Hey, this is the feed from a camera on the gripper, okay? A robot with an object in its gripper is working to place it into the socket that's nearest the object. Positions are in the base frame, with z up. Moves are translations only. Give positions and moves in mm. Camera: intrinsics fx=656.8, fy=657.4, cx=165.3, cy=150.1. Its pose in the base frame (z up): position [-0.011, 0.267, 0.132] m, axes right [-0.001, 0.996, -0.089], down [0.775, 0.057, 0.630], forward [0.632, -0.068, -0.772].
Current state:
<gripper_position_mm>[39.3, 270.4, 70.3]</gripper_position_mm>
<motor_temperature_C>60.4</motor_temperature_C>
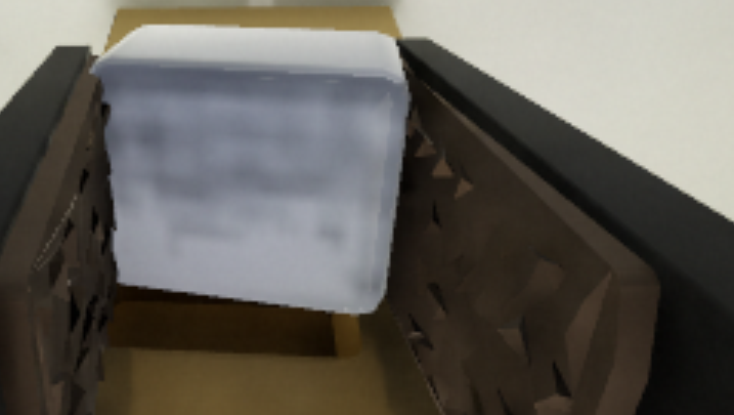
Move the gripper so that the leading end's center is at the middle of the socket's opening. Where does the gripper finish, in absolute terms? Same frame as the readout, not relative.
[44.0, 267.3, 70.3]
